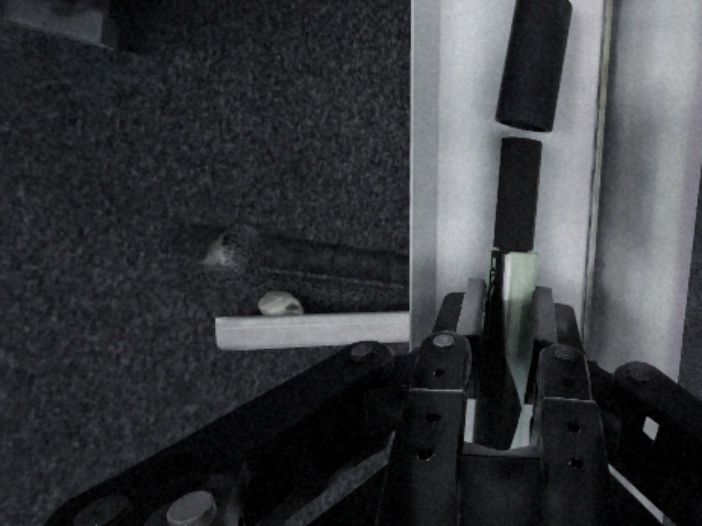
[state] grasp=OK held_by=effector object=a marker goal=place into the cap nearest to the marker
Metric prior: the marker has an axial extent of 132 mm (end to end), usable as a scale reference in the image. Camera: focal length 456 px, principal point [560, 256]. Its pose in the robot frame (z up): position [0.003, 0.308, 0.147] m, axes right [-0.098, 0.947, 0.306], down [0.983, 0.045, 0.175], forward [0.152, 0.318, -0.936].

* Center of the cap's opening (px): [523, 126]
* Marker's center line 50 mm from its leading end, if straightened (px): [497, 286]
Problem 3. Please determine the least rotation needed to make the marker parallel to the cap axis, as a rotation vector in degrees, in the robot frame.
[0, 4, -4]
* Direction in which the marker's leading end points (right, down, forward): [0.09, -0.99, -0.08]
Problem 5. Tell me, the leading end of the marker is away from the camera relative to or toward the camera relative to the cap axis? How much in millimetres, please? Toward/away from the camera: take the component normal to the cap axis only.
Unclear from this view: probably between 2.0 mm away and 16.0 mm away. A closer look or another angle would help.
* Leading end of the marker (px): [522, 140]
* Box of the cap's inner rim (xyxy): [499, 120, 546, 131]
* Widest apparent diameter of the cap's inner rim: 48 px
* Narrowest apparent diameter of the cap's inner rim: 7 px
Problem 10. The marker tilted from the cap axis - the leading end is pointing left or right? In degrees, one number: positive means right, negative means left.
-5.1
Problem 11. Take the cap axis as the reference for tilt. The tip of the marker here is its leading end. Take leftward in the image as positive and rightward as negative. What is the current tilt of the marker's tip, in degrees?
5.1°
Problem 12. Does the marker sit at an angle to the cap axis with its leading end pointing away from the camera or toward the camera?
Away
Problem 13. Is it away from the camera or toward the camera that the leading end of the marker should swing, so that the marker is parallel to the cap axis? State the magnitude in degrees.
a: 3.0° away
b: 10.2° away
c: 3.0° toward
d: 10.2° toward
c
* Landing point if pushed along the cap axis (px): [524, 128]
